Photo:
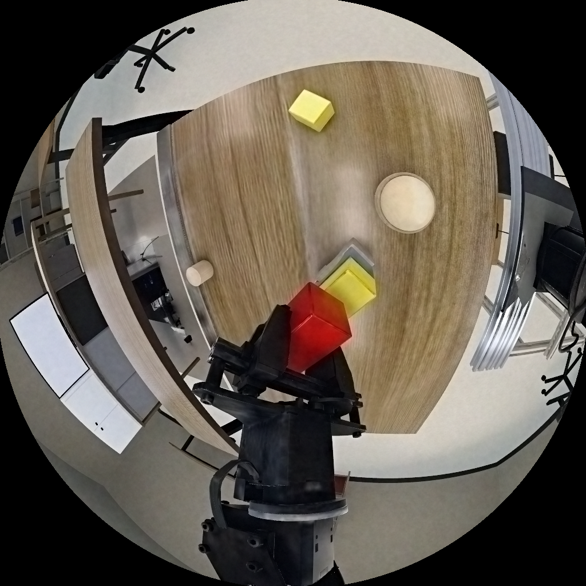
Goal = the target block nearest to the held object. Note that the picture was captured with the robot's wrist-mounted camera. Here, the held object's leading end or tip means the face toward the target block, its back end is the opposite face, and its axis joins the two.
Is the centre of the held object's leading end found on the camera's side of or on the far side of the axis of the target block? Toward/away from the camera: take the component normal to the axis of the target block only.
far side

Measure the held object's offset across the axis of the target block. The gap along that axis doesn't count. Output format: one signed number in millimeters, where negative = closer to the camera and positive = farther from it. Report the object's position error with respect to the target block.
10

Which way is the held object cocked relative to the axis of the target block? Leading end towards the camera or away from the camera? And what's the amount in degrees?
towards, 4 deg

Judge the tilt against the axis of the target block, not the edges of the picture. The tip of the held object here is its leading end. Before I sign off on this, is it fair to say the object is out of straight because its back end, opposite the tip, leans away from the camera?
Yes

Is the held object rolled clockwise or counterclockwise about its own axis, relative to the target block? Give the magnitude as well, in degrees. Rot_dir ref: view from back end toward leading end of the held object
0 deg

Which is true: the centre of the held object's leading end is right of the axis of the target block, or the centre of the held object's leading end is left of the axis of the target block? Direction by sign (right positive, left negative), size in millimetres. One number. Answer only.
-21

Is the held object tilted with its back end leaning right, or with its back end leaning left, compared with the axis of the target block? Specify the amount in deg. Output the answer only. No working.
right, 17 deg

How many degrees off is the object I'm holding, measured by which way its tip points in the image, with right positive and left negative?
-17°

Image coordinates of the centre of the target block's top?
(333, 308)

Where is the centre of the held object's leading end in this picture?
(299, 319)

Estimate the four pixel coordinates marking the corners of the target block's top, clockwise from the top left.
(294, 317), (348, 267), (377, 296), (321, 340)

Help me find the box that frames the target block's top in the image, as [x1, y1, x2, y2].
[294, 267, 377, 340]

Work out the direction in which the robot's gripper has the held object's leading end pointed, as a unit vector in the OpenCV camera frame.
[0.02, -0.59, 0.81]

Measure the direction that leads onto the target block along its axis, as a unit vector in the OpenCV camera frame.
[0.30, -0.45, 0.84]

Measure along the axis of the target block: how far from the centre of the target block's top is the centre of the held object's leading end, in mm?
14 mm

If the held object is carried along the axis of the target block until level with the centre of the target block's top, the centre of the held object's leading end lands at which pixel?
(304, 309)

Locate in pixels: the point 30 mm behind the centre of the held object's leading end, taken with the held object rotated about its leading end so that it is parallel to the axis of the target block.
(285, 346)
